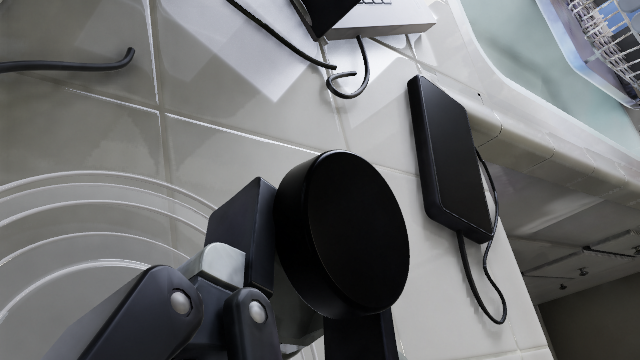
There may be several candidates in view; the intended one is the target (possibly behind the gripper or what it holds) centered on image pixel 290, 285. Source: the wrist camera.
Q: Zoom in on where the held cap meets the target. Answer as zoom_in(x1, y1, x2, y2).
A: zoom_in(110, 20, 450, 360)
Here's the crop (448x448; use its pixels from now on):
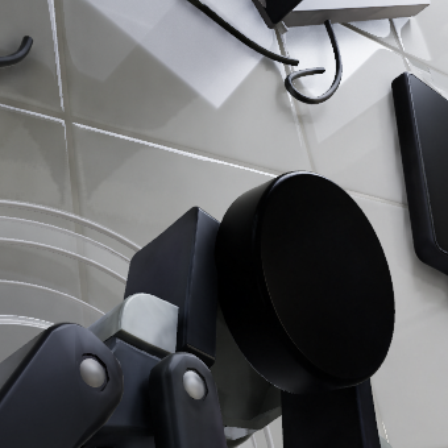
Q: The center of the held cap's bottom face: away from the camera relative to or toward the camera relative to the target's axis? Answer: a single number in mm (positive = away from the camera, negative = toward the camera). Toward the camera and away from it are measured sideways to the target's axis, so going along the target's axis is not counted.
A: -7.3
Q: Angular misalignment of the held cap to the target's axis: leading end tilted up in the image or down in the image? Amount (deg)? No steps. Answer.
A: up, 8°
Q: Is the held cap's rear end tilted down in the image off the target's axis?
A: yes
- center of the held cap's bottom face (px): (290, 287)
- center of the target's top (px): (237, 349)
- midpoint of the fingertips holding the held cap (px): (251, 285)
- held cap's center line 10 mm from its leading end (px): (326, 275)
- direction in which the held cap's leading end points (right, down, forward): [-0.73, 0.31, 0.61]
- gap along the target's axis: 30.7 mm
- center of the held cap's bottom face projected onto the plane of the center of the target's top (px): (205, 334)
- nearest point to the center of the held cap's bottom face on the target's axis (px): (324, 305)
